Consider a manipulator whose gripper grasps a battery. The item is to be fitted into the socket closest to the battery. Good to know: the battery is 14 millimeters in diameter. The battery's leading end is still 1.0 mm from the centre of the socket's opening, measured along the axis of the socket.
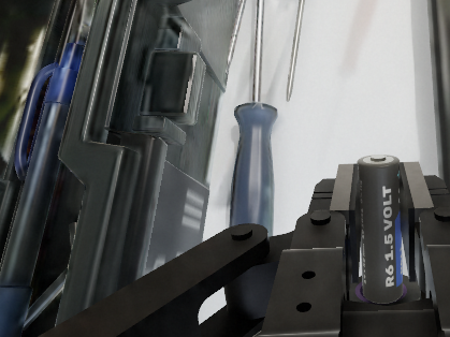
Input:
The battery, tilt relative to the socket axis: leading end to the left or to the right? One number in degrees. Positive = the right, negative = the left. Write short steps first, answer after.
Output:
Leading end at (382, 293)
30 mm back along its center line: (380, 212)
If it were straight, that would be at (380, 212)
The difference has a component of 0.8 px to the left
At about 3.0 px/mm, that's 0.8 / 3.0 = 0.3 mm
Its back end leans asin(0.3 / 30) = 1° that way, so its leading end points to the right
Final answer: 1

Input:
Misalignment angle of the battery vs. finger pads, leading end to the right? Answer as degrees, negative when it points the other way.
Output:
0

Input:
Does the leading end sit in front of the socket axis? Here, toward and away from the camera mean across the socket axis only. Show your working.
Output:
Leading end at (382, 293), socket at (380, 290)
Gap along the axis ≈ 1.0 mm
Pushed straight in, it lands at (382, 296)
Its miss has a component of 6.0 px toward the viewer
Scale that way ≈ 1.53 px/mm
Offset = 6.0 / 1.53 = 3.9 mm
Final answer: yes

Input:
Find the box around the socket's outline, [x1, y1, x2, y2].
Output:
[359, 279, 401, 301]

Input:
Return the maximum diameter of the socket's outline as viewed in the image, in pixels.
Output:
42

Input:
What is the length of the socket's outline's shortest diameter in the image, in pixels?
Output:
22

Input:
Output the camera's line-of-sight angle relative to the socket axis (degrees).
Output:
59

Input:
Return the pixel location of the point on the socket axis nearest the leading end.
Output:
(380, 287)

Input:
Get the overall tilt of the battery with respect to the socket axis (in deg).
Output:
1
